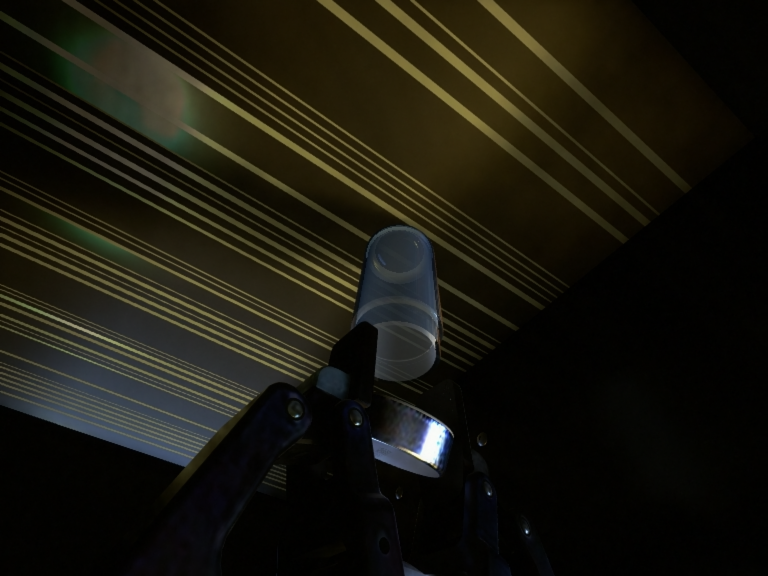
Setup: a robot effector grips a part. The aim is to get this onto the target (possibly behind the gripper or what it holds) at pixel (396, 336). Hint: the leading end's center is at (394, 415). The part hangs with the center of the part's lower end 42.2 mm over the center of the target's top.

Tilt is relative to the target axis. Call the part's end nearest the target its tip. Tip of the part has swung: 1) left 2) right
2
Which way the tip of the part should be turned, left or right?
It should be turned to the left.
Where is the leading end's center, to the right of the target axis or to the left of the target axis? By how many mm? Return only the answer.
0.5 mm right
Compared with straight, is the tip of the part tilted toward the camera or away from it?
The tip is tilted 21° toward the camera.
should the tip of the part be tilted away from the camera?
yes
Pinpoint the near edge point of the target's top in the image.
(397, 299)
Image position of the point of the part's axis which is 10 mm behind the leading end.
(385, 442)
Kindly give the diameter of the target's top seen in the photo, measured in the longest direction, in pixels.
90
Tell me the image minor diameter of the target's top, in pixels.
66
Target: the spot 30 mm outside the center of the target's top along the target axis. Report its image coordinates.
(394, 388)
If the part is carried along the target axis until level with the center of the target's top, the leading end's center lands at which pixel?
(397, 336)
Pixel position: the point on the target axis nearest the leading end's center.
(393, 415)
